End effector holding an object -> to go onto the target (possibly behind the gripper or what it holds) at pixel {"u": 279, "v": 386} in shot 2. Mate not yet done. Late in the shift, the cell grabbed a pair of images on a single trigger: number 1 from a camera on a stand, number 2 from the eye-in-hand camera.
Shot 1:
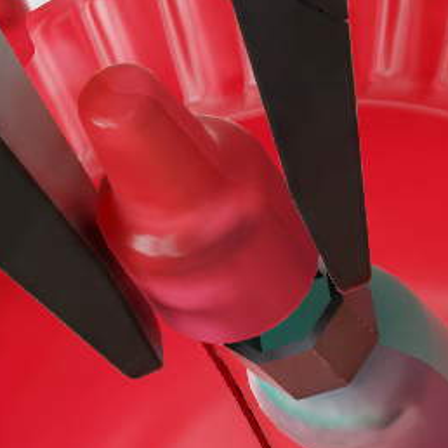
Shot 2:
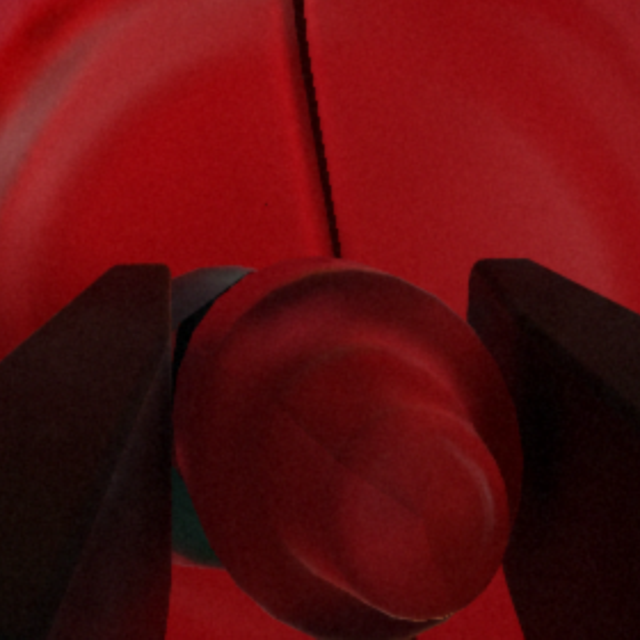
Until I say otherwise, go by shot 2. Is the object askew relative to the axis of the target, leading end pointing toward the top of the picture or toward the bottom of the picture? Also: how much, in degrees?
12.0° up
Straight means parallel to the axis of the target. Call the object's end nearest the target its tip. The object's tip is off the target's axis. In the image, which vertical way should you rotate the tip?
Down
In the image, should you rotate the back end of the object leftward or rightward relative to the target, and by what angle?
Rightward, 4.7°
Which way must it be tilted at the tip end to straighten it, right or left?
left
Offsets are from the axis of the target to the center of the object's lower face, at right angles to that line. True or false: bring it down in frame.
False
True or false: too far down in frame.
True
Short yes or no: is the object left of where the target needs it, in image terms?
No
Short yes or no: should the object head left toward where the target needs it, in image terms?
Yes
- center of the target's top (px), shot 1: [273, 295]
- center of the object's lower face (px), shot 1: [235, 267]
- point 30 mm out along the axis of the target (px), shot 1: [171, 196]
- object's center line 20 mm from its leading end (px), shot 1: [171, 164]
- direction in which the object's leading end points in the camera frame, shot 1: [0.31, 0.57, 0.76]
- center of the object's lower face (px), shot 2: [320, 417]
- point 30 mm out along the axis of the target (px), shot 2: [369, 332]
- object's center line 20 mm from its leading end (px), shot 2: [359, 467]
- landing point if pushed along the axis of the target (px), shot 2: [307, 422]
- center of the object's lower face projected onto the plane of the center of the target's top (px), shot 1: [251, 283]
